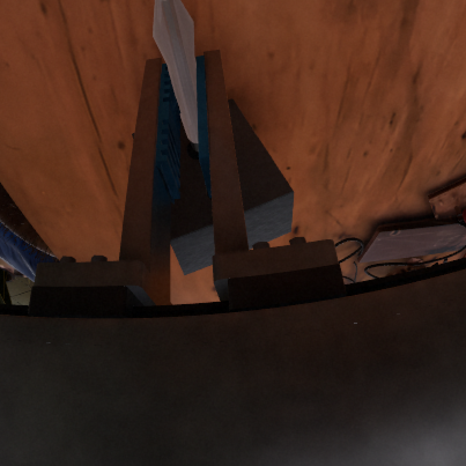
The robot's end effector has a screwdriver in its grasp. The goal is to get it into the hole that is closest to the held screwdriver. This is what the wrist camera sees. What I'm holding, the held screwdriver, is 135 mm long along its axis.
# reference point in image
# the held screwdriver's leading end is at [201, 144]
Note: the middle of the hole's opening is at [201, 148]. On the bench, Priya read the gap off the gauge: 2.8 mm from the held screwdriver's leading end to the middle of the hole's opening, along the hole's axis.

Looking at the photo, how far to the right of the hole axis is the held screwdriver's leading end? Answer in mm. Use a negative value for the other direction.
0.6
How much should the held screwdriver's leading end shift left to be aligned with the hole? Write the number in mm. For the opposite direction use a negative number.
0.6
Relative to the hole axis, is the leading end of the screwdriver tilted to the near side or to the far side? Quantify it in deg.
6° to the far side
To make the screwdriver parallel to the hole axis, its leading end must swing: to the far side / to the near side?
Near side
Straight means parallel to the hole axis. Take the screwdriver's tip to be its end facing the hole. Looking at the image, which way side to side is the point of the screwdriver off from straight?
Right
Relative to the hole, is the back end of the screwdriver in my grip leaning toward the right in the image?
No
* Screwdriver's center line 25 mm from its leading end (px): [192, 106]
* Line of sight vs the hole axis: 42°
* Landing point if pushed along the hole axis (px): [202, 148]
